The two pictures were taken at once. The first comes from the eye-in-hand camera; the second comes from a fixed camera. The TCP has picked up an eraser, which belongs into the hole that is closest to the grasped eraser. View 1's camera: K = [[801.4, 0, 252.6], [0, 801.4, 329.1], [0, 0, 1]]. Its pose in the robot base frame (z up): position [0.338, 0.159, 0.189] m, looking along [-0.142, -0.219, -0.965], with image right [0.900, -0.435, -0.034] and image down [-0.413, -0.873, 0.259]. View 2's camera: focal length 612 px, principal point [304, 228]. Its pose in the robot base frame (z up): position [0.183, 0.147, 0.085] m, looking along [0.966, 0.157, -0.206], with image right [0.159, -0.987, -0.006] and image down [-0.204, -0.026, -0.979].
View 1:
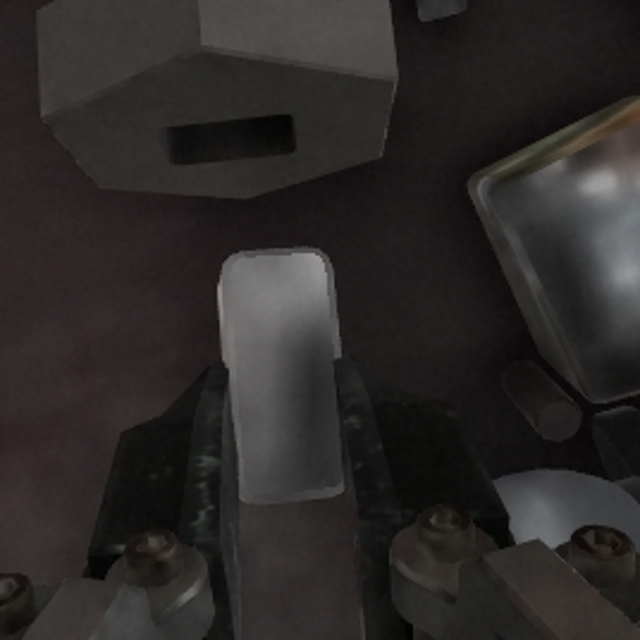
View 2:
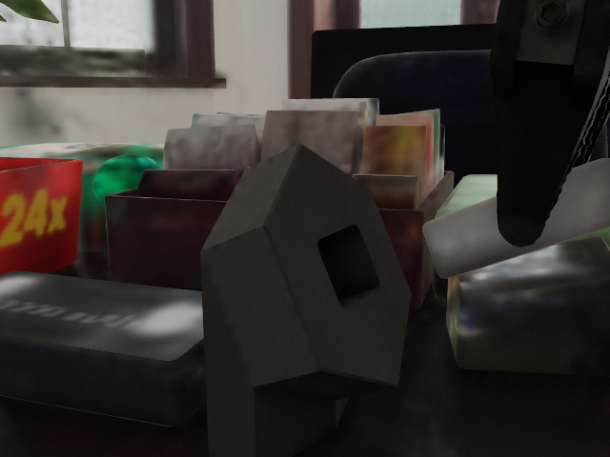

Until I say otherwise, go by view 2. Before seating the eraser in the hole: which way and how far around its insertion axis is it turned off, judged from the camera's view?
clockwise 10.1°

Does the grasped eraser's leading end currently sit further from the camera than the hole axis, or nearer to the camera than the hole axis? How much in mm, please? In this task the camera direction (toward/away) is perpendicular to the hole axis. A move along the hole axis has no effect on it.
further, 6.0 mm

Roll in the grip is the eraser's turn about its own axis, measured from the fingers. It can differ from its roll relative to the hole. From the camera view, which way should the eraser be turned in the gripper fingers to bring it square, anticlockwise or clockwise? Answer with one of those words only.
anticlockwise

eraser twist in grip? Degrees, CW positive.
+7.7°
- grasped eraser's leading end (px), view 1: [271, 257]
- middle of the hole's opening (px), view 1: [228, 141]
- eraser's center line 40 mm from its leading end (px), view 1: [292, 489]
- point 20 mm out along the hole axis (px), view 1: [237, 252]
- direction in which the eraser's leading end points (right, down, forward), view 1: [-0.08, -0.98, 0.18]
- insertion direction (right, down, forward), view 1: [-0.08, -0.98, 0.16]
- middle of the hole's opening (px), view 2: [350, 264]
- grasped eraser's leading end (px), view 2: [438, 251]
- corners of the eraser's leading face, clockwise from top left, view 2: [416, 225], [442, 223], [459, 275], [435, 281]
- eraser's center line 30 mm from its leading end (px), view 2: [567, 207]
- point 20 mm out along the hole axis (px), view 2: [423, 239]
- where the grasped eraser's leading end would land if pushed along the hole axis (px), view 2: [365, 274]
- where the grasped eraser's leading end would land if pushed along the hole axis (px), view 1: [262, 147]

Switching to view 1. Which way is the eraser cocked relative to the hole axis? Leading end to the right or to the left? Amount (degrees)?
right, 0.1°
